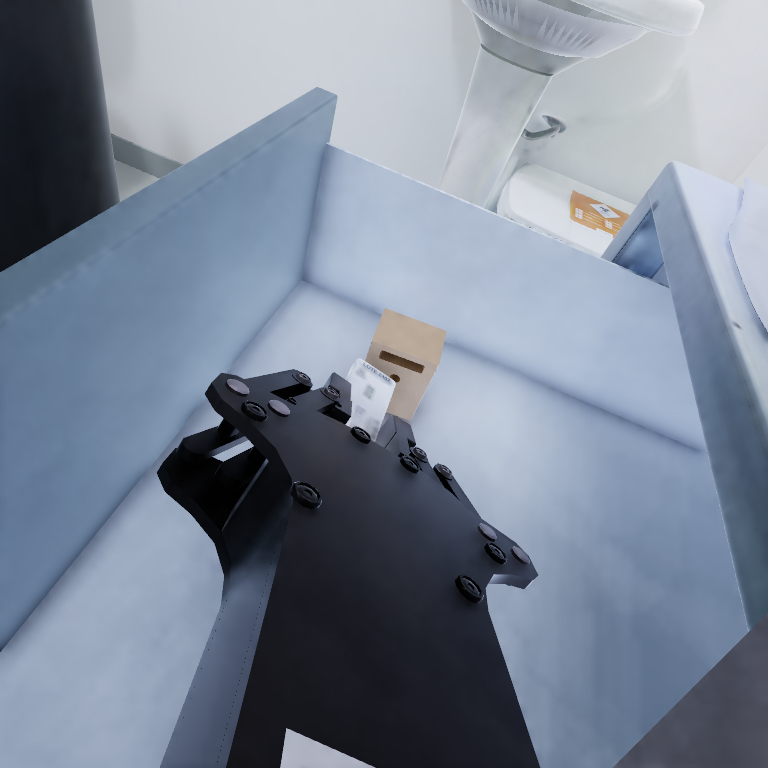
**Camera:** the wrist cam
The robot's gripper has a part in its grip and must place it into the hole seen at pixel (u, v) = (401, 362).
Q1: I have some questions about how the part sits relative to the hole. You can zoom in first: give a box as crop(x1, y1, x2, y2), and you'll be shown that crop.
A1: crop(260, 280, 440, 460)
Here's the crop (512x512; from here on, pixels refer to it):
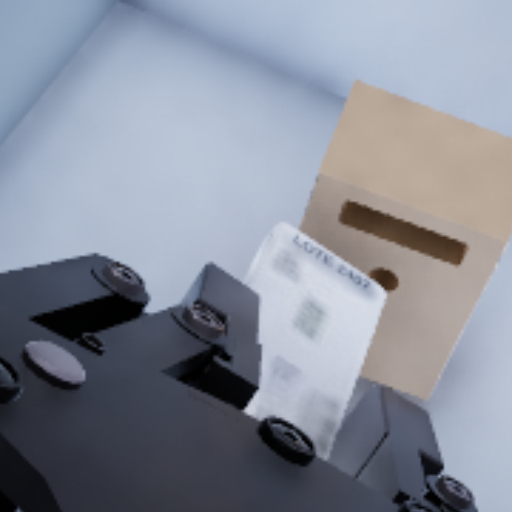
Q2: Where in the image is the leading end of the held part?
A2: (328, 262)
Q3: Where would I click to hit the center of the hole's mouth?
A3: (402, 233)
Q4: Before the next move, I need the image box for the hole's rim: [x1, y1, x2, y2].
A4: [336, 198, 470, 267]
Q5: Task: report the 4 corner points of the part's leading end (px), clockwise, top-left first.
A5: (281, 216), (390, 289), (373, 307), (266, 236)
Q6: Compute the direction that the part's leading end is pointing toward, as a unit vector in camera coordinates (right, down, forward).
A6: [0.23, -0.60, 0.77]
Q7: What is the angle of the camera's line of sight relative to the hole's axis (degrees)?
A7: 43
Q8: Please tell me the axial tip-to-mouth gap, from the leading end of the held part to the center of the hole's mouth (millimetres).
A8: 11.0
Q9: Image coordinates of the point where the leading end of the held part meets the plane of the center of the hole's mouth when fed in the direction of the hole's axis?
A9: (345, 216)
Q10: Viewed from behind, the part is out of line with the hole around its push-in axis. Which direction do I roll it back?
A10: Counterclockwise
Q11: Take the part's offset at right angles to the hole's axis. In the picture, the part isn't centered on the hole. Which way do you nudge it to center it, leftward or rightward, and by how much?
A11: Rightward, 9.5 mm
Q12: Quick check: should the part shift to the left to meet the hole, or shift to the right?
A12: It should shift to the right.
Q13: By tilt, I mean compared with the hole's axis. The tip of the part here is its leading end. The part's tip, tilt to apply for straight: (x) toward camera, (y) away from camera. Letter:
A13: x
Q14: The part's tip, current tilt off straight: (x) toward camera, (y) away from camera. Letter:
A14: y
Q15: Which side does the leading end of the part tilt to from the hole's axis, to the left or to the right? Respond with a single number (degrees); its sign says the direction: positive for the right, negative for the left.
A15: 2
